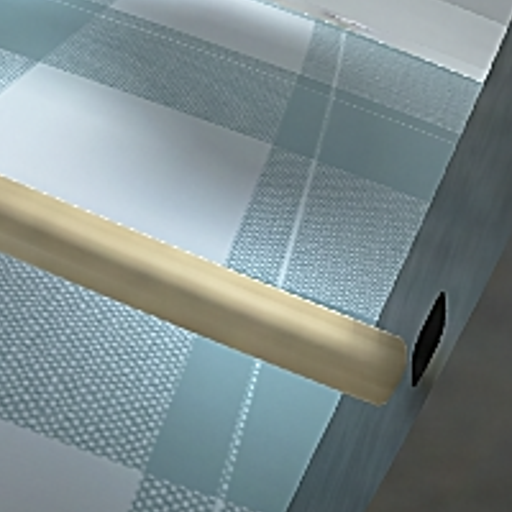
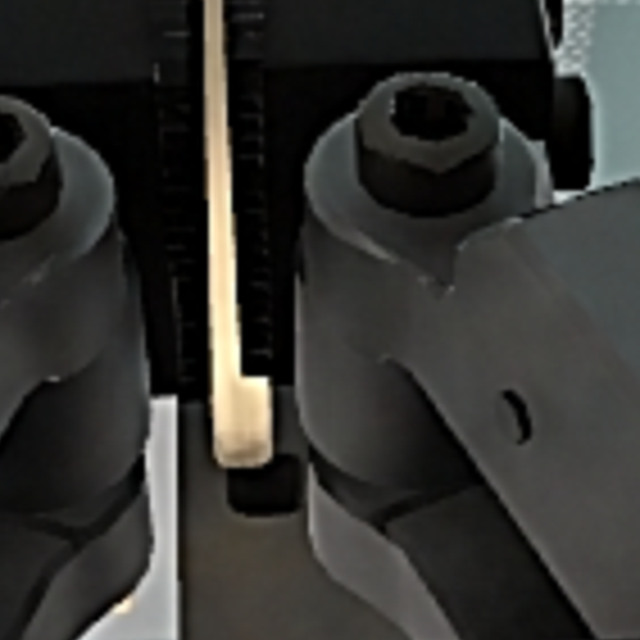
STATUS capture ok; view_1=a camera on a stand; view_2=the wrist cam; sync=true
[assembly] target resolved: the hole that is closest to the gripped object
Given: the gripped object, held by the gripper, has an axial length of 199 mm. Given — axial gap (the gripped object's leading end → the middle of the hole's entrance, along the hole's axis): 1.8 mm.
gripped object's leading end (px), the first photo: (395, 373)
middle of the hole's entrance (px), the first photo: (428, 339)
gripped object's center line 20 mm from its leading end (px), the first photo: (191, 292)
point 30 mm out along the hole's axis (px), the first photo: (119, 228)
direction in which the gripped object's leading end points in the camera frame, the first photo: [0.92, 0.38, 0.07]
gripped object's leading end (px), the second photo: (243, 446)
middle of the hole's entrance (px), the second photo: (266, 483)
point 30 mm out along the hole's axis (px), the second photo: (265, 276)
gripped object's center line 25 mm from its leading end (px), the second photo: (235, 287)
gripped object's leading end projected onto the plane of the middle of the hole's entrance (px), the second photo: (243, 458)
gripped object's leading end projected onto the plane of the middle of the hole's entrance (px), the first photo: (413, 380)

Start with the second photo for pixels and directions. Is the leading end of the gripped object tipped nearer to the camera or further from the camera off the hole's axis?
further

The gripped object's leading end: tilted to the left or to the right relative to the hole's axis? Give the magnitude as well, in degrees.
1° right

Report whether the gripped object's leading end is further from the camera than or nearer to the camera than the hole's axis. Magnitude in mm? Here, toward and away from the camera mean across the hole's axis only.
3.3 mm further

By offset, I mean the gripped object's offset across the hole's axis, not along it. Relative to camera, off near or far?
Far
